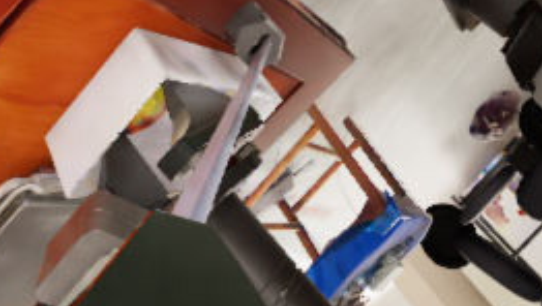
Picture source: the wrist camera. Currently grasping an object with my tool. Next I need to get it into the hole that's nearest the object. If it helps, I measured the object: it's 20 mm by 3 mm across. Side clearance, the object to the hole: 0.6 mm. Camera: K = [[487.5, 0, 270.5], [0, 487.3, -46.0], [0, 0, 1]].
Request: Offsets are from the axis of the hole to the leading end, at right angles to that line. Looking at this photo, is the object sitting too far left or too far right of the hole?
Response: It's sitting too far right.
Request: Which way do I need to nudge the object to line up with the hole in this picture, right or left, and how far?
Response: Left, 2.7 mm
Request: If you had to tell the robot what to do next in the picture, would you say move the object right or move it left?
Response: I'd say move it left.
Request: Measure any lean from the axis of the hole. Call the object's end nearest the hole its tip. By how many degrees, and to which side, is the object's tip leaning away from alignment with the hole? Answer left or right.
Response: 3.3 degrees, left
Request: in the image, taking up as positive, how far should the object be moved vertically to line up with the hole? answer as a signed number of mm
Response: +5.9 mm
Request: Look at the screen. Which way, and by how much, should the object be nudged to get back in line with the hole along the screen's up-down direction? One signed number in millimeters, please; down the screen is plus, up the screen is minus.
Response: -5.9 mm
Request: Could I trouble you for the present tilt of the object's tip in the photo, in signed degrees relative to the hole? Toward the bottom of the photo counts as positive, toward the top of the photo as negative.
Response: -3.0°
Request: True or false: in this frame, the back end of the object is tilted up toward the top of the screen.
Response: False
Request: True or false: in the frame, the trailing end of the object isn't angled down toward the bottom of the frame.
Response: False
